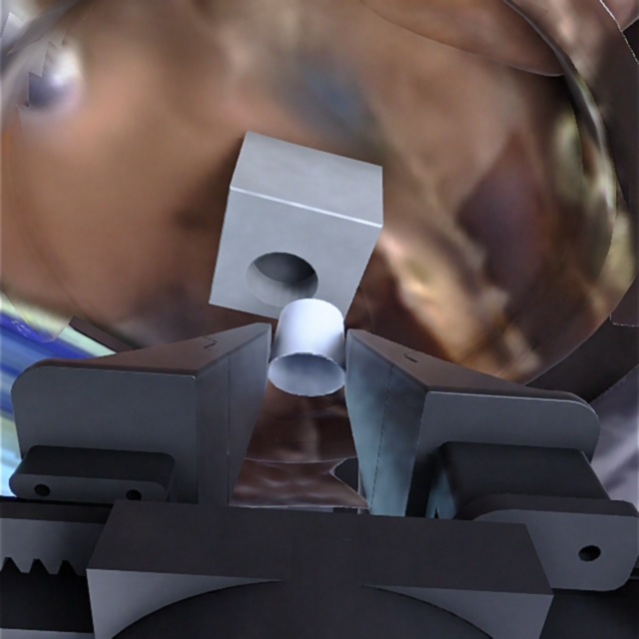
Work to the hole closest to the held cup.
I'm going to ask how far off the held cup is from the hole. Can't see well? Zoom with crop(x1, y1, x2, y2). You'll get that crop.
crop(240, 200, 490, 450)
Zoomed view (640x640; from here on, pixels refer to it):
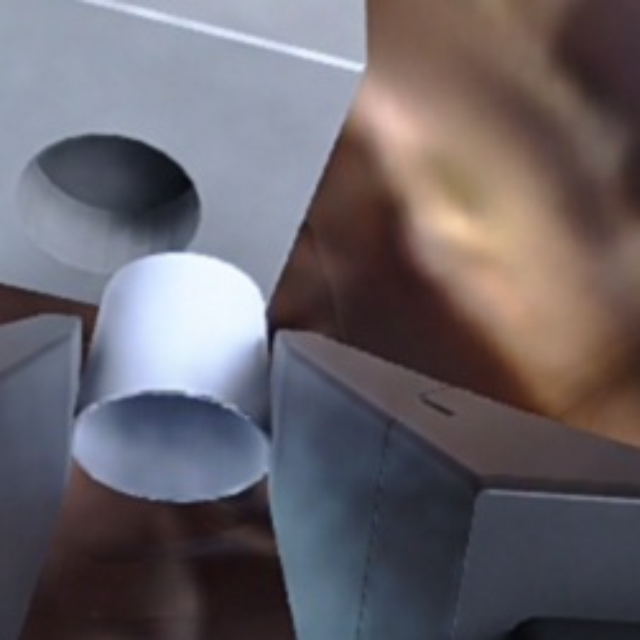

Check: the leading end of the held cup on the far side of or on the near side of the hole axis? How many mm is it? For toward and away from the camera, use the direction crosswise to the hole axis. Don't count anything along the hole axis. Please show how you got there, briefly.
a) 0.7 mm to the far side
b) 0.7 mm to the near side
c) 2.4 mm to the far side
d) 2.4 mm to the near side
Leading end at x=184, y=302, hole at x=108, y=207
Gap along the axis ≈ 13.3 mm
Pushed straight in, it lands at x=192, y=223
Its miss has a component of 4.5 px to the far side
Scale that way ≈ 6.34 px/mm
Offset = 4.5 / 6.34 = 0.7 mm
So: a

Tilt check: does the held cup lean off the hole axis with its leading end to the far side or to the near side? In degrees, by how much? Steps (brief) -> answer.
If it were straight, the held cup would be seen about 45° from end-on
It's seen about 52° from end-on
Its rear end leans 52 - 45 = 7° to the far side, so its leading end points to the near side
So: near side, 7°

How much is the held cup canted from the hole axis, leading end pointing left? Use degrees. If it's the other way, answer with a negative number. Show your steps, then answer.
Leading end at x=184, y=302
10 mm back along its center line: x=177, y=374
If it were straight, that would be at x=177, y=366
The difference has a component of 1.6 px right
At about 9.26 px/mm, that's 1.6 / 9.26 = 0.2 mm
Its rear end leans asin(0.2 / 10) = 1° that way, so its leading end points left
So: 1
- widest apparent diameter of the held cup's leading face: 163 px
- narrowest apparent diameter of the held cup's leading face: 99 px
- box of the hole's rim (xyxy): [15, 133, 200, 274]
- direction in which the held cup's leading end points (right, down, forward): [0.06, -0.79, 0.61]
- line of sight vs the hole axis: 42°
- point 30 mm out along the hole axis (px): x=77, y=396
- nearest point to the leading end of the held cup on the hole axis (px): x=95, y=285
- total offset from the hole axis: 10.1 mm
